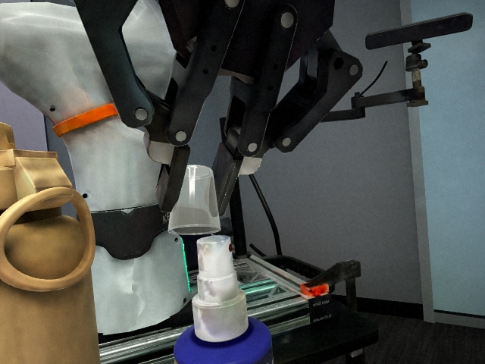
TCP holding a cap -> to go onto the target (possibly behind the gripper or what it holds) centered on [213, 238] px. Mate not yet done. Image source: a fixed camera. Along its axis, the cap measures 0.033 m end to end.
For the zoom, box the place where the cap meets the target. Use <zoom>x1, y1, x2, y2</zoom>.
<zoom>130, 150, 240, 260</zoom>
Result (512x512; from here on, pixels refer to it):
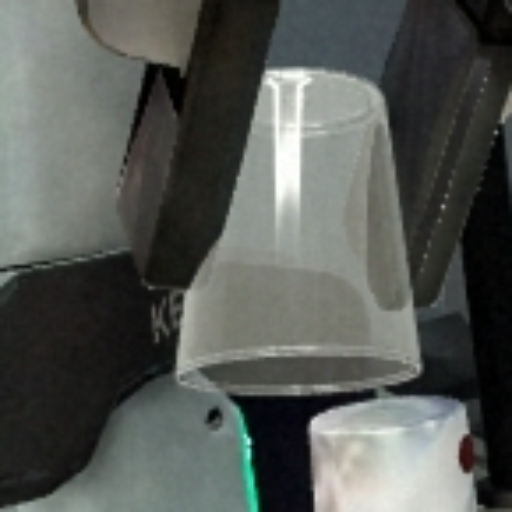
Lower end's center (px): (300, 376)
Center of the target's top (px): (388, 412)
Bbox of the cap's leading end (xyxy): [174, 354, 423, 395]
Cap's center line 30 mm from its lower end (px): (297, 121)
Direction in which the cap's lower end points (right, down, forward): [0.06, 0.95, -0.31]
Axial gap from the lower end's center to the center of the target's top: 4.6 mm
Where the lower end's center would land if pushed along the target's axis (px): (303, 417)
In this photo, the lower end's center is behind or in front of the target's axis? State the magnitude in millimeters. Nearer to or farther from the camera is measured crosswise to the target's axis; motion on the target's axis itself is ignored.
Behind, 2.6 mm
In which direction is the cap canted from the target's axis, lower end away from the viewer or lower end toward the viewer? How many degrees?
Toward, 19 deg
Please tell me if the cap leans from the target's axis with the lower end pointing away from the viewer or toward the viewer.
Toward
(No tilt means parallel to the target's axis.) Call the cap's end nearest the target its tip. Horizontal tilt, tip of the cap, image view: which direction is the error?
Left
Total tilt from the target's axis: 19 deg
